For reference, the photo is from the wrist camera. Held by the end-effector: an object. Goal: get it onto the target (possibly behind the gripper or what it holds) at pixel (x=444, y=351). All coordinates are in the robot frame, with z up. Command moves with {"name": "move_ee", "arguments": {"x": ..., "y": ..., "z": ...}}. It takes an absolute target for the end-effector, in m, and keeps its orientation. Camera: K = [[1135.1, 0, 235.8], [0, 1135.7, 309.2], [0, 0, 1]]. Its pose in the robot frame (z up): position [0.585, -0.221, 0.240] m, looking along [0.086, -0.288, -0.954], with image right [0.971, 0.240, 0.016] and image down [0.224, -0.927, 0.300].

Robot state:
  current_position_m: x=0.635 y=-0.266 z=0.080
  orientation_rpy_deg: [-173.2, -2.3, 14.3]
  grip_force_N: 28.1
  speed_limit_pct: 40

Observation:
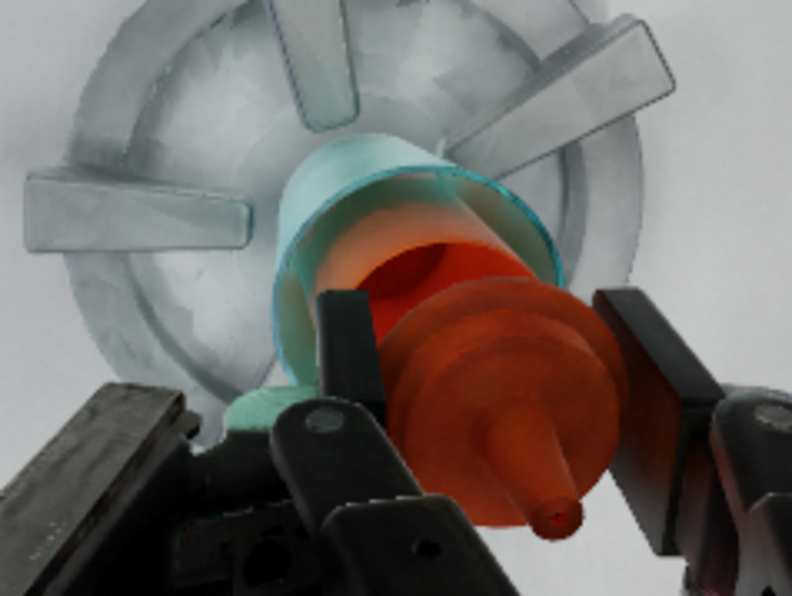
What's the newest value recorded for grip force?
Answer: 28.1 N
